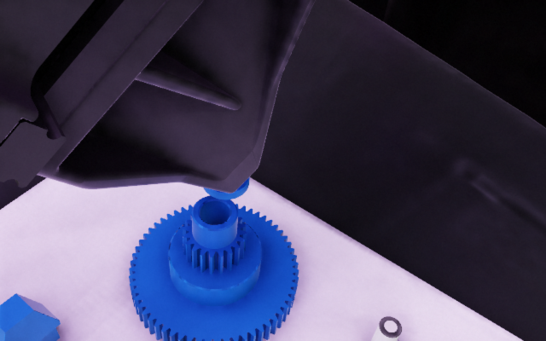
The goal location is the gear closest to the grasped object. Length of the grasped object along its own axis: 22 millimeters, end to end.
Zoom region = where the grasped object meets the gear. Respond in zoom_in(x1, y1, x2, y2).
zoom_in(170, 120, 290, 240)
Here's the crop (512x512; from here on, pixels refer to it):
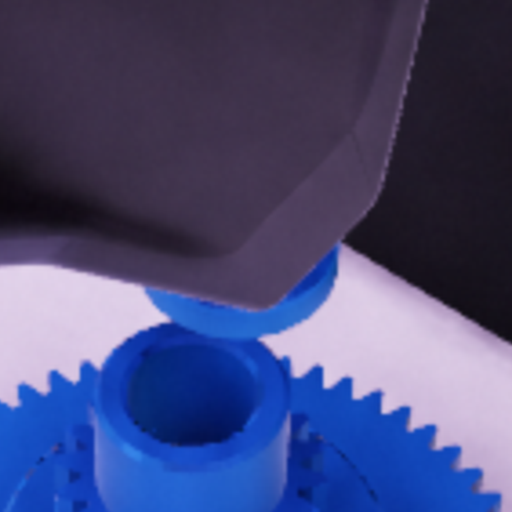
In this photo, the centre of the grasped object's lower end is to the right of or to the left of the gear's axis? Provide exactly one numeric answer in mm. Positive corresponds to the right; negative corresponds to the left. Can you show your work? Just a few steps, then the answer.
Lower end at (237, 265), gear at (192, 389)
Gap along the axis ≈ 15.8 mm
Pushed straight on, it lands at (232, 402)
Its miss has a component of 40.6 px to the right
Scale that way ≈ 13.01 px/mm
Offset = 40.6 / 13.01 = 3.1 mm
So: +3.1
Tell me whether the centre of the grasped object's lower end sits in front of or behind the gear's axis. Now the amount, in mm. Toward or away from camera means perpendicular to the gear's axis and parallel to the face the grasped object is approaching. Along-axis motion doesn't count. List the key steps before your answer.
Lower end at (237, 265), gear at (192, 389)
Gap along the axis ≈ 15.8 mm
Pushed straight on, it lands at (232, 402)
Its miss has a component of 11.9 px toward the viewer
Scale that way ≈ 10.15 px/mm
Offset = 11.9 / 10.15 = 1.2 mm
So: in front, 1.2 mm
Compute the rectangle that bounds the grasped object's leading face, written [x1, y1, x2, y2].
[135, 191, 337, 344]
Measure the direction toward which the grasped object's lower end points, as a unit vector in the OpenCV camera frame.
[-0.09, 0.67, 0.74]
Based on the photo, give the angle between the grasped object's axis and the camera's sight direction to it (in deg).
41°
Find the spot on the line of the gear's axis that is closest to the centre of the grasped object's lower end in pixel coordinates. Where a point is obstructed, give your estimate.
(194, 252)
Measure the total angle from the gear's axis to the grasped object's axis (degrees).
1°
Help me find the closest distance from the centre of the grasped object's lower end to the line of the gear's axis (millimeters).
3.3 mm
